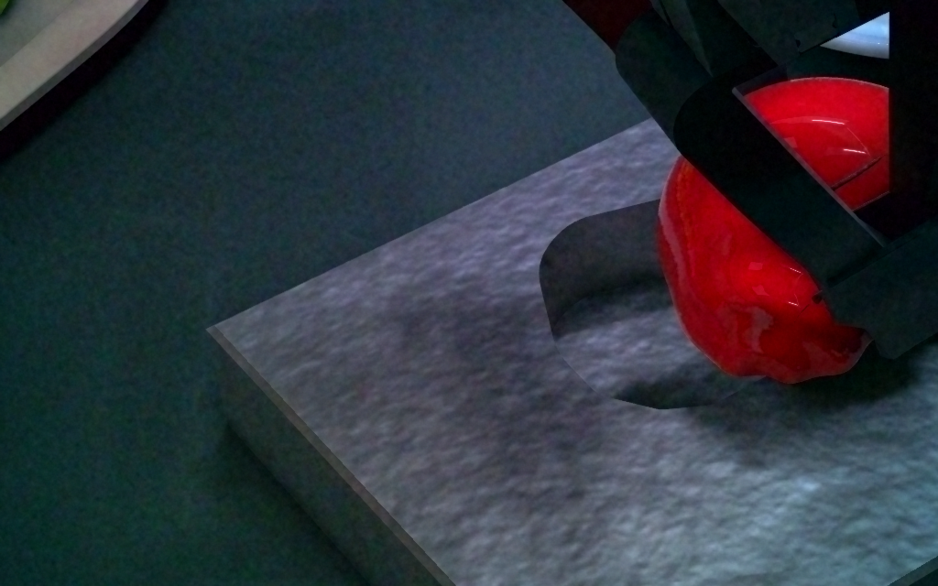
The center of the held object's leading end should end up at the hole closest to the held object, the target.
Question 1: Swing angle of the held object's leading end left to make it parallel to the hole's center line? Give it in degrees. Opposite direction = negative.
7

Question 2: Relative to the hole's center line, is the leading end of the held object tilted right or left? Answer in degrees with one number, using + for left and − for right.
-7

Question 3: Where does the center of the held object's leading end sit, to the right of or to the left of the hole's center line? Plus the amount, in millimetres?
19.8 mm right

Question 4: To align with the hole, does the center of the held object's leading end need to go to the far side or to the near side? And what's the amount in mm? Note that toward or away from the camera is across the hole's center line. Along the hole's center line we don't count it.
6.2 mm to the far side

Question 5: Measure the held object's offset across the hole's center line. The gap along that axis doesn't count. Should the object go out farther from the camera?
Yes
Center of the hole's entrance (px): (701, 290)
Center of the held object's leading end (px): (826, 263)
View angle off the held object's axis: 51°
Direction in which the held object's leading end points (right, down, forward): [0.23, 0.76, 0.61]
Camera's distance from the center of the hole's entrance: 38.4 cm
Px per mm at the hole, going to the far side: 4.0
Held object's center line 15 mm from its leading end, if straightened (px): (825, 186)
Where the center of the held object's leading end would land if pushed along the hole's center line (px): (827, 311)
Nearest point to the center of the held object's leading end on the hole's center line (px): (698, 243)
